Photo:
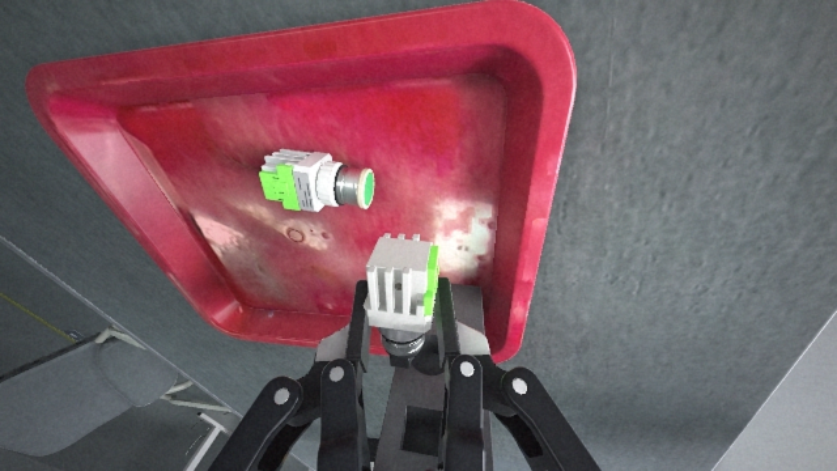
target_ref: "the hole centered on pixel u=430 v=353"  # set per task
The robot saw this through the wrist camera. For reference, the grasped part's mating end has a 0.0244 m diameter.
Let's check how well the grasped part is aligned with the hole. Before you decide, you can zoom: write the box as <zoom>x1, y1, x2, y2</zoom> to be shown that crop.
<zoom>260, 230, 490, 460</zoom>
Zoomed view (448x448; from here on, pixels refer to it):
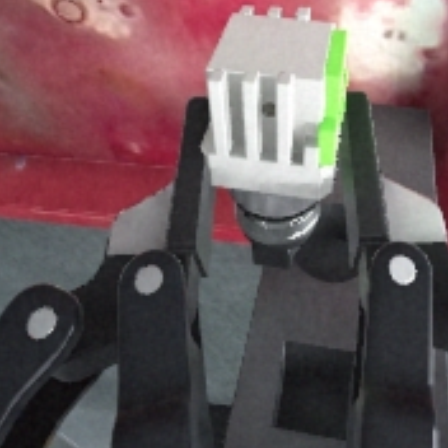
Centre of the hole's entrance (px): (331, 239)
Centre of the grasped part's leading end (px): (278, 235)
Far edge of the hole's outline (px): (332, 202)
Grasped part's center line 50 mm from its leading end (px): (276, 112)
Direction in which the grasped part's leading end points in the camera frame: [-0.03, 0.84, 0.54]
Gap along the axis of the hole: 16 mm
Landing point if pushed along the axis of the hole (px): (278, 263)

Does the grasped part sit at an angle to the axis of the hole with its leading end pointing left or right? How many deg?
0 degrees

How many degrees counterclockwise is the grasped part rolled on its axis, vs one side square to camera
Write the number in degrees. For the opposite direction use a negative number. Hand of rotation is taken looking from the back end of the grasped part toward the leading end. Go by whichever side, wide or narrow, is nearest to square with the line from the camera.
-11

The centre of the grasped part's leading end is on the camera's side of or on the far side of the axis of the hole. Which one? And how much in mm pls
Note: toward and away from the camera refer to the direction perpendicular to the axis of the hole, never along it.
Camera's side, 9 mm

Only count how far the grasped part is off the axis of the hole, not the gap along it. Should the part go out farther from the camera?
Yes

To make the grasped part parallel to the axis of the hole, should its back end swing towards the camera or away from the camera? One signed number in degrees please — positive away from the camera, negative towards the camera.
-2

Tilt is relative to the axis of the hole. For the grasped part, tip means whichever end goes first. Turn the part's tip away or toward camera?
away
